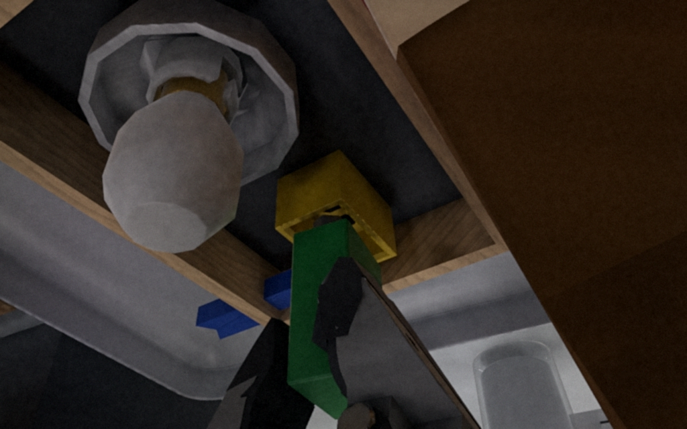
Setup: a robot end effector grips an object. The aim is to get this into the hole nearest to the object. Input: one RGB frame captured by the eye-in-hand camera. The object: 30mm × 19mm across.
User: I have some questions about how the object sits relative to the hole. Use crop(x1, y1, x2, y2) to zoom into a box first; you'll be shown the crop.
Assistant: crop(110, 9, 530, 429)
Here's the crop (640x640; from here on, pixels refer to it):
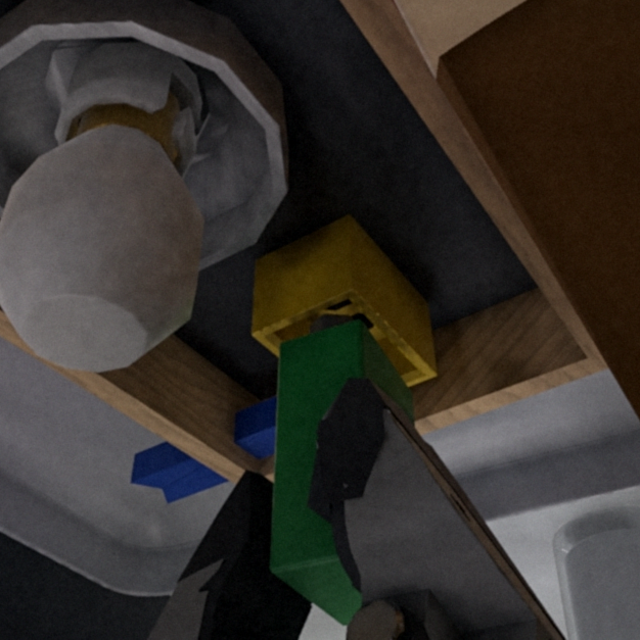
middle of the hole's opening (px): (347, 356)
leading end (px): (345, 341)
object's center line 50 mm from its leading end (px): (350, 558)
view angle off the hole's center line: 53°
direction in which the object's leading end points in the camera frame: [-0.03, -0.77, 0.64]
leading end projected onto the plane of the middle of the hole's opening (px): (344, 330)
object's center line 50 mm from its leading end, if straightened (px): (353, 557)
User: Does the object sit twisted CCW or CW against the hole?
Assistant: It sits twisted 8° CW.
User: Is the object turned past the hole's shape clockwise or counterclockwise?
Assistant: clockwise
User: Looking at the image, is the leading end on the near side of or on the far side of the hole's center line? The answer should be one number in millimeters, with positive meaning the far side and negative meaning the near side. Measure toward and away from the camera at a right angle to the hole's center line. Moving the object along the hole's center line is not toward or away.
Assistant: -9.7
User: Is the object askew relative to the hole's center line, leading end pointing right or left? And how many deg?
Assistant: right, 1°
